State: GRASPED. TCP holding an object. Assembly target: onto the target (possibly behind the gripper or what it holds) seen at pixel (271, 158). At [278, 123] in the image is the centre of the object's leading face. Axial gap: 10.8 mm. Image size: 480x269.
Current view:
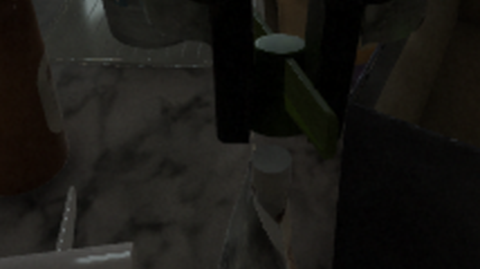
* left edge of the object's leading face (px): [242, 122]
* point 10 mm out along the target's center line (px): [271, 127]
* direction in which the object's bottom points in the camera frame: [-0.03, 0.93, 0.38]
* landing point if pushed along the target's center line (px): [278, 157]

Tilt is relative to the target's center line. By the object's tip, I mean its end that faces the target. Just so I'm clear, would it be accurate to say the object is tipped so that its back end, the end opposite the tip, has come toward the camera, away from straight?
No

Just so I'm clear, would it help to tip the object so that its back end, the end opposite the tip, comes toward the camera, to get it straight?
Yes

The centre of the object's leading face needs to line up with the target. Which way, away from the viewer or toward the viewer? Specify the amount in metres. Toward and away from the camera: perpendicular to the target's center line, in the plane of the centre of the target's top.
toward, 0.0003 m

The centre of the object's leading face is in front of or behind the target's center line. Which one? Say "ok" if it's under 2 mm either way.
ok

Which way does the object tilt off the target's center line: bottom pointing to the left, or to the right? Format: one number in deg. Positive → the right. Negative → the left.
-1

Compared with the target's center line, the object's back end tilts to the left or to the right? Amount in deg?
right, 1 degree
